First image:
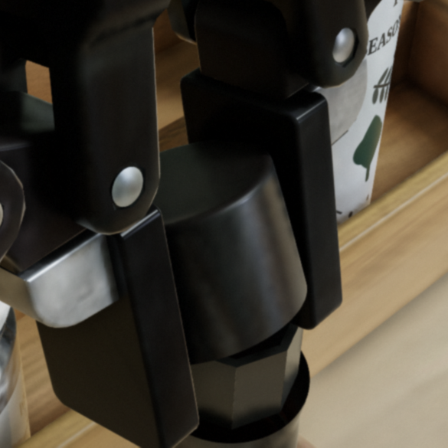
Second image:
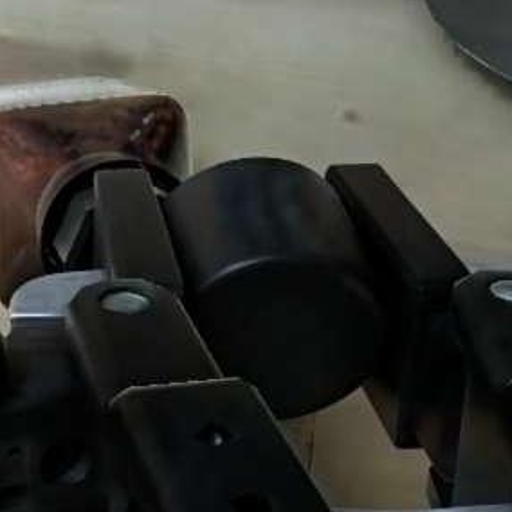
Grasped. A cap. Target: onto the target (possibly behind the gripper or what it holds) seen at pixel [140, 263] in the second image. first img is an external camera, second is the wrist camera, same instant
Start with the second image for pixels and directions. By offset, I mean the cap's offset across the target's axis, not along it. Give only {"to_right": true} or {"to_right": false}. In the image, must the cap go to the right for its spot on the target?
{"to_right": false}
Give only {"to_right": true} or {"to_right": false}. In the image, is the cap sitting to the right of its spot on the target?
{"to_right": true}
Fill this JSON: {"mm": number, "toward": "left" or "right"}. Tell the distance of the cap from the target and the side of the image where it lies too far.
{"mm": 11, "toward": "right"}
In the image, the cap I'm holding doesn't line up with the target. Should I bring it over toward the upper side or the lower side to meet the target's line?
lower
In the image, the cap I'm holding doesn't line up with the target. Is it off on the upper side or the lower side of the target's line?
upper
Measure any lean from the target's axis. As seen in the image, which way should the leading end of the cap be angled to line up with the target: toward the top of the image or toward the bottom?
bottom
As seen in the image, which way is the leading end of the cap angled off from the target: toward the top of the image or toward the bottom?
top
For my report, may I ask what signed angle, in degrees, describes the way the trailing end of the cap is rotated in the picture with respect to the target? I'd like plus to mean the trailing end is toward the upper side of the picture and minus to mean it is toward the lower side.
-28°
